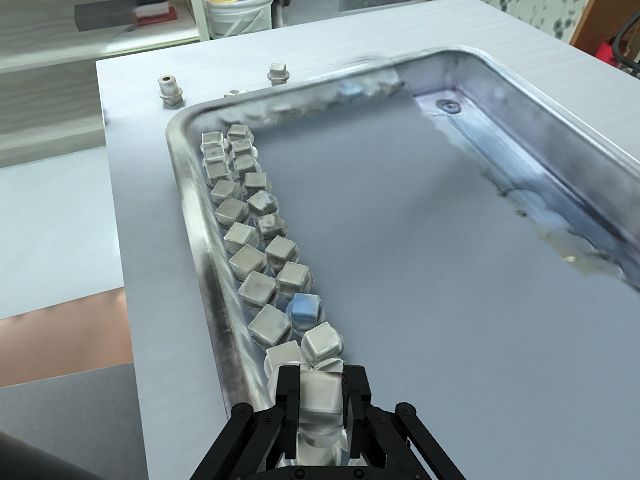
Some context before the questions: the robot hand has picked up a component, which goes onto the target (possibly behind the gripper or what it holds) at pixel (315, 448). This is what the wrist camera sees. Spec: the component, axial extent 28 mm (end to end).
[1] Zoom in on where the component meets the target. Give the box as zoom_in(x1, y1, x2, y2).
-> zoom_in(220, 350, 350, 480)
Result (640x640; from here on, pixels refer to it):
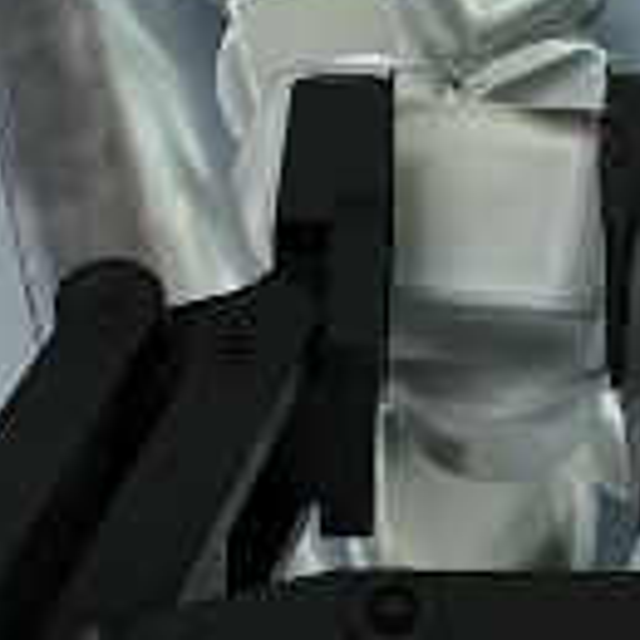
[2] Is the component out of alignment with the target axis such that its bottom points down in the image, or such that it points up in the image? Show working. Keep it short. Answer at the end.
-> Bottom at (497,383)
20 mm back along its center line: (494,254)
If it were straight, that would be at (496,314)
The difference has a component of 62.5 px up in the image
At about 12.16 px/mm, that's 62.5 / 12.16 = 5.1 mm
Its upper end leans asin(5.1 / 20) = 15° that way, so its bottom points down in the image
Final answer: down
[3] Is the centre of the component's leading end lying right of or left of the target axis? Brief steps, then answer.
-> Bottom at (497,383), target at (471,485)
Gap along the axis ≈ 28.3 mm
Pushed straight on, it lands at (498,464)
Its miss has a component of 27.2 px right
Scale that way ≈ 9.74 px/mm
Offset = 27.2 / 9.74 = 2.8 mm
Final answer: right
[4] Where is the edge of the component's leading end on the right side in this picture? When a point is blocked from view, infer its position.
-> (603,383)
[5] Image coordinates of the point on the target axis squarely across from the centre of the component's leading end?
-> (466,406)
